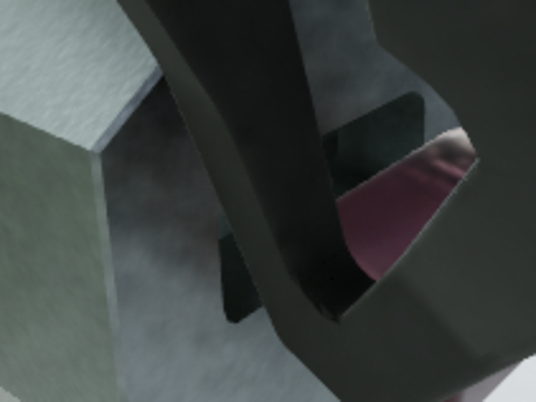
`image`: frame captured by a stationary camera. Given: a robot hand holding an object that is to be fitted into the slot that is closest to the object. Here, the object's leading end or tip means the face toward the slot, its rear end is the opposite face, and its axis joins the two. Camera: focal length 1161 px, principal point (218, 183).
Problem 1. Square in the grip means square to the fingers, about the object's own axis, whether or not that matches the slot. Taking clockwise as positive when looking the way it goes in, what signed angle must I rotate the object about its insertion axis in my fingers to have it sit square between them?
-9°
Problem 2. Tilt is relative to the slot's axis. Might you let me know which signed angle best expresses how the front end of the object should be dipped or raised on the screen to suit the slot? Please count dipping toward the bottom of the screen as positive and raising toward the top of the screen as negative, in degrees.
+7°
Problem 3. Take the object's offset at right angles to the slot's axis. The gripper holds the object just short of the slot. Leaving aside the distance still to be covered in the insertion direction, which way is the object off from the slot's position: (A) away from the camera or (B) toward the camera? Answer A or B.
A
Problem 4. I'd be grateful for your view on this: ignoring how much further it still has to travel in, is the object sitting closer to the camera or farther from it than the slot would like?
farther
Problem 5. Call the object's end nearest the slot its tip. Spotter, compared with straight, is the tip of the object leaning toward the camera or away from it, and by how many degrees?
Toward the camera, 7°
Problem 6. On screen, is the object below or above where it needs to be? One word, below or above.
below
